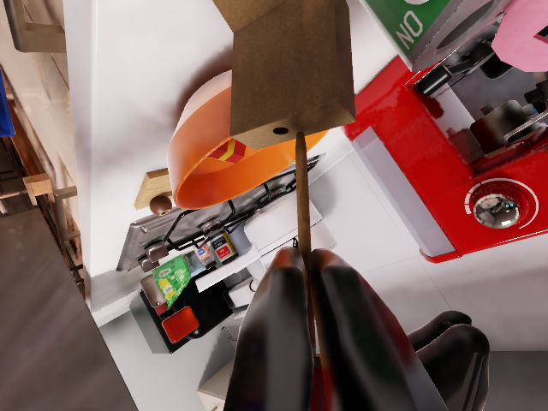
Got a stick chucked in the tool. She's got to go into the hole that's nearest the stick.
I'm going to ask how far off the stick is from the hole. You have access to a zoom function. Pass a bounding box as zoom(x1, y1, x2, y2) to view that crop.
zoom(240, 100, 340, 200)
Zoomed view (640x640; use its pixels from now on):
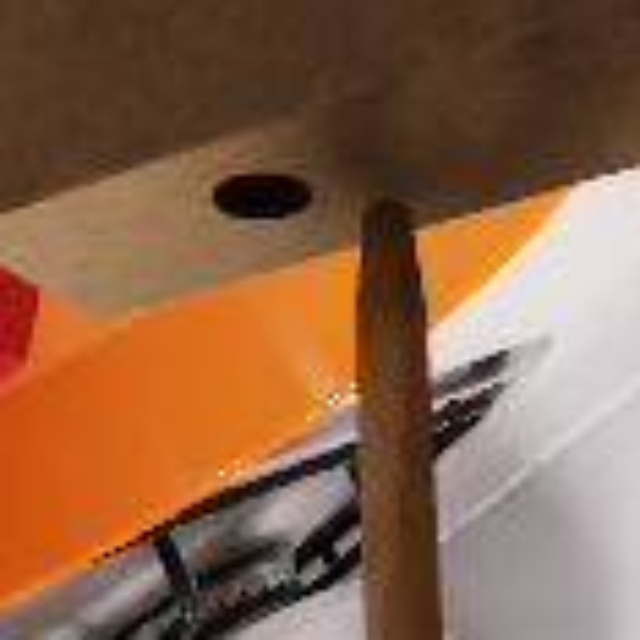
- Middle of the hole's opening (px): (261, 197)
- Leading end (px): (386, 203)
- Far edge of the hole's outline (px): (263, 220)
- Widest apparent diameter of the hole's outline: 103 px
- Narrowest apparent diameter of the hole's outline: 48 px
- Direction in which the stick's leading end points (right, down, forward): [-0.01, -0.96, 0.27]
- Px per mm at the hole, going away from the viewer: 6.7
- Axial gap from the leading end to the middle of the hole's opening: 1.1 mm
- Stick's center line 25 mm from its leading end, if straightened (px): (392, 555)
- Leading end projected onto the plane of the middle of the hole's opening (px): (386, 189)
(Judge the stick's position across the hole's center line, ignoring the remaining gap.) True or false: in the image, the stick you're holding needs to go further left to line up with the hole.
True
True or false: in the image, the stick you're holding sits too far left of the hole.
False
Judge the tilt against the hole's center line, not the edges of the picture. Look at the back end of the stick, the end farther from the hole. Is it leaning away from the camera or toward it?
Toward it
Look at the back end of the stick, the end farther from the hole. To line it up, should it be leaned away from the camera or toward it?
Away
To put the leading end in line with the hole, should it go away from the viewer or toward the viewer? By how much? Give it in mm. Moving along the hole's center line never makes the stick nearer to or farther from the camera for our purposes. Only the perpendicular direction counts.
Away, 0.7 mm
